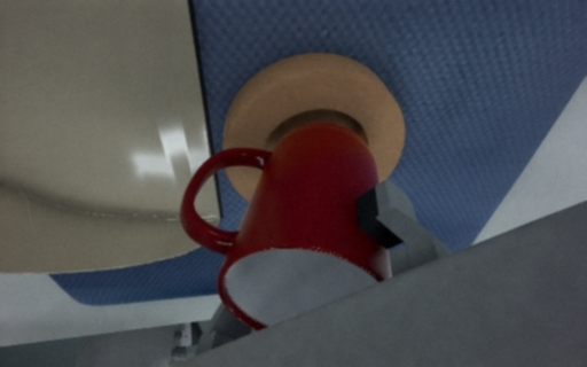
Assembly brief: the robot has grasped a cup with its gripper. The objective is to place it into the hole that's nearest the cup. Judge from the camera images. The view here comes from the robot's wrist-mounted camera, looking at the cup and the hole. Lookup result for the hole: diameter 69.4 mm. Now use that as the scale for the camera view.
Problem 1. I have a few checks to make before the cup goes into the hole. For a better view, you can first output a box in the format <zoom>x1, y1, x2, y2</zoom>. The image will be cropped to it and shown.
<zoom>190, 47, 510, 367</zoom>
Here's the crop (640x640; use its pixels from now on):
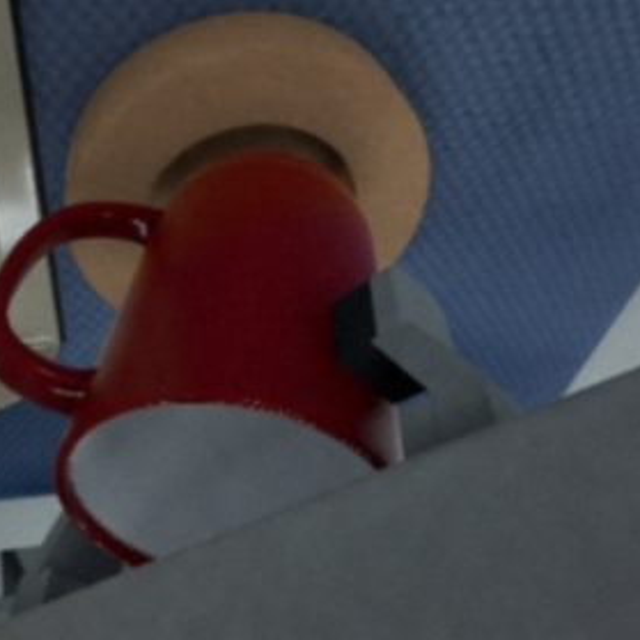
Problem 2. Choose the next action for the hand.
Tilt the cup's tail end 14° right and 9° away from the camera, pivoting on its leading end. Move the cup 2.8 mm left. Then slide it straight in.
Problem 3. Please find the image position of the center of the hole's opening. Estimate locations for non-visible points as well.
[250, 220]
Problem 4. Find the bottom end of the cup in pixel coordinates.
[264, 236]
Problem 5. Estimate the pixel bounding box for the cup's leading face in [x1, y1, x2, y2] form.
[168, 147, 365, 310]
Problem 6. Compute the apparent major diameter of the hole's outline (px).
218 px
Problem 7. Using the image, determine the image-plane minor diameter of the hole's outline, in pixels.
168 px
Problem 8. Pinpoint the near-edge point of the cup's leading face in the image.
[243, 148]
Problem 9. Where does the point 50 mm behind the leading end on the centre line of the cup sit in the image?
[248, 350]
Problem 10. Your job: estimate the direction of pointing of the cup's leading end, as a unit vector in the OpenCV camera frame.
[0.15, -0.62, 0.77]
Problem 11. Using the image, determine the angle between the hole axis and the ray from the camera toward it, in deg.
40°
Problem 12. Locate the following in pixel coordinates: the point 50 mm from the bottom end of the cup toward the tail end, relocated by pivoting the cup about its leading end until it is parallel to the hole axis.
[301, 361]
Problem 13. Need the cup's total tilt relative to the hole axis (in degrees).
16°
